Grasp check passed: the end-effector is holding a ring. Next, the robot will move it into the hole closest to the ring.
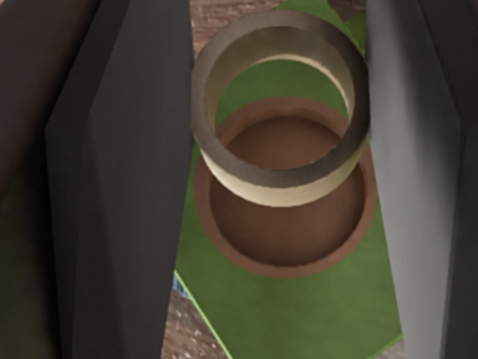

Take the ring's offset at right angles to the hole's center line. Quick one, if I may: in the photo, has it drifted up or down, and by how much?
Up, 2 mm
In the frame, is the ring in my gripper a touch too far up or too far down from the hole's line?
up
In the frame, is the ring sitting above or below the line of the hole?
Above
